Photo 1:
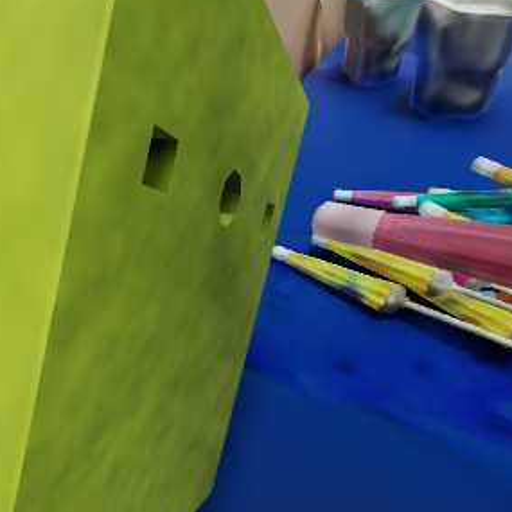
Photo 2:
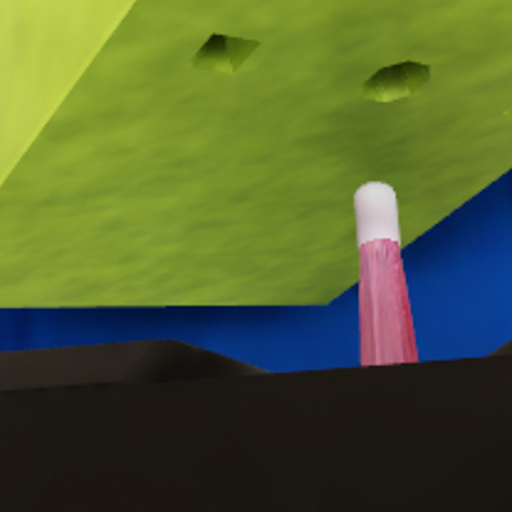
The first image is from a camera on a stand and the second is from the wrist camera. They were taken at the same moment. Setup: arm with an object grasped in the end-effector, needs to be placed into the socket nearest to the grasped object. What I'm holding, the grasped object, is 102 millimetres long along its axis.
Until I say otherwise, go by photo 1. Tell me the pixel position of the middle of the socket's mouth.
(230, 198)
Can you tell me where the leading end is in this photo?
(316, 218)
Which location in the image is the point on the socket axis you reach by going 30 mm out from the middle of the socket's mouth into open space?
(437, 231)
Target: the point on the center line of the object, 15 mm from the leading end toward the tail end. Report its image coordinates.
(441, 243)
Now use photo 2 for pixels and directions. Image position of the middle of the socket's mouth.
(396, 82)
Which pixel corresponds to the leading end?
(374, 187)
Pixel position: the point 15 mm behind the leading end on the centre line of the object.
(383, 300)
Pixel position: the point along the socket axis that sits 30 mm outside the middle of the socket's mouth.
(466, 290)
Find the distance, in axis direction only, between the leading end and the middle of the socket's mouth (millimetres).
16
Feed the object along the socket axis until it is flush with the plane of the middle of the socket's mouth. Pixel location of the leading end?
(341, 81)
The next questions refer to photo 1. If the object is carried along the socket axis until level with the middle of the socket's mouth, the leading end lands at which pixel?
(212, 201)
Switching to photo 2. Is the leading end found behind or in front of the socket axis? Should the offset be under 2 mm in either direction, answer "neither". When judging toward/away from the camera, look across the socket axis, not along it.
In front
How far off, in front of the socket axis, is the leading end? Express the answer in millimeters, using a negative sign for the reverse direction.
5
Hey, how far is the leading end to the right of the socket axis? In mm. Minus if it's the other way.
-7
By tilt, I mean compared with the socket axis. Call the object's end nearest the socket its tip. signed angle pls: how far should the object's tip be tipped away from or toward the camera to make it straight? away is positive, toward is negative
-7°
